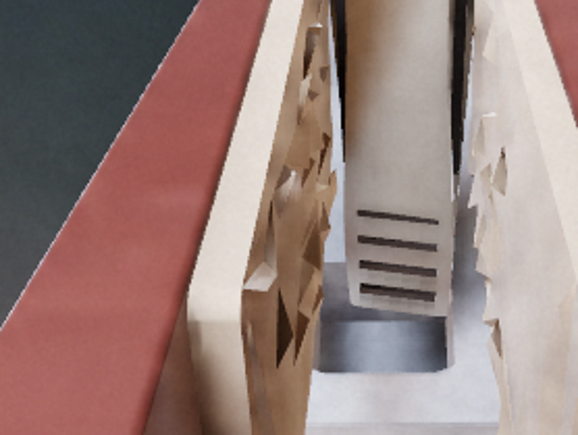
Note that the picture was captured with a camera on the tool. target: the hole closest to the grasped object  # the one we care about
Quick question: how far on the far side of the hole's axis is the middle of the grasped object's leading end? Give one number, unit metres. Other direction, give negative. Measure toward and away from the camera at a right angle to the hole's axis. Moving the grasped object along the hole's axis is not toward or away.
+0.0003
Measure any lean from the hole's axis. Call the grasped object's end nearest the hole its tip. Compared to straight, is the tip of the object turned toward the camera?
Yes
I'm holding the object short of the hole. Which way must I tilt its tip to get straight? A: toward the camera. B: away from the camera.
B
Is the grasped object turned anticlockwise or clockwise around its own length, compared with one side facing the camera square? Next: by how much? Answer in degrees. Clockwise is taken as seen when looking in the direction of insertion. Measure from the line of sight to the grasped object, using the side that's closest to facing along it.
clockwise, 8°
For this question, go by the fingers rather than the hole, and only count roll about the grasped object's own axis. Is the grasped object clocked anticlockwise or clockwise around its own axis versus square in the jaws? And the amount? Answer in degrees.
clockwise, 9°
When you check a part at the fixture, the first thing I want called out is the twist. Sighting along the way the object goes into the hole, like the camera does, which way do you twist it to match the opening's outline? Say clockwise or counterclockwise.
counterclockwise
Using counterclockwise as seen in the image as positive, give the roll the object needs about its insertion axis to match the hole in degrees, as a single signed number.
8
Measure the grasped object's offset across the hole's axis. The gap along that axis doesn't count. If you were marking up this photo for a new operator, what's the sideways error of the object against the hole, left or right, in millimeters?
Right, 2.4 mm
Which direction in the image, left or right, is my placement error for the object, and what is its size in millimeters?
Right, 2.4 mm
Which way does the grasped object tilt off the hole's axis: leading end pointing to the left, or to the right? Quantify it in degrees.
left, 1°
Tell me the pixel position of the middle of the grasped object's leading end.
(402, 293)
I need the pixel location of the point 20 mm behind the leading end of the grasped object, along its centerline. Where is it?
(402, 148)
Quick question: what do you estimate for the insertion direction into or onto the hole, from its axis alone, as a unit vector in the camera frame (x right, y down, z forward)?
[0.02, 0.66, 0.75]
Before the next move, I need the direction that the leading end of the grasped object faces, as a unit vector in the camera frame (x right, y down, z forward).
[0.01, 0.80, 0.60]
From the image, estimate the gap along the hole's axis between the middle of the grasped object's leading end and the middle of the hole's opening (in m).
0.0044 m
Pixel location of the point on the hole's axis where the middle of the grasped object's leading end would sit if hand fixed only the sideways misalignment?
(378, 296)
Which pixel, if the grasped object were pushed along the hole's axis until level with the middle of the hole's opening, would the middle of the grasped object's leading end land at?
(402, 311)
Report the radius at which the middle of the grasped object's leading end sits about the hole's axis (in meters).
0.0024 m
